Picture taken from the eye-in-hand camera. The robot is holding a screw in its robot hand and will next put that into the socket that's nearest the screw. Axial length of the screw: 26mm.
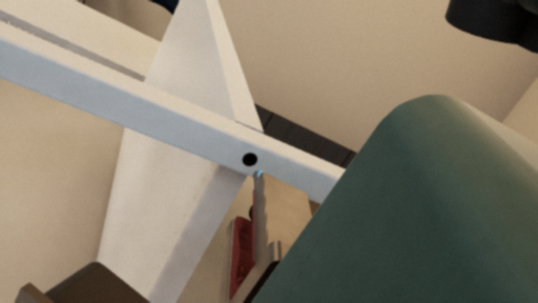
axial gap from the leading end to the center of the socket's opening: 17 mm
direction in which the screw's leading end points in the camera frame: [-0.08, -0.48, 0.88]
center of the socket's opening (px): [249, 159]
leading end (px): [259, 174]
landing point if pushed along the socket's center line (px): [253, 153]
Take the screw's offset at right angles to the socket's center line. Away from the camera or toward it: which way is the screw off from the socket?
toward
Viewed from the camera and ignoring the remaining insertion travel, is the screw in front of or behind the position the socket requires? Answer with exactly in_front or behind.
in_front
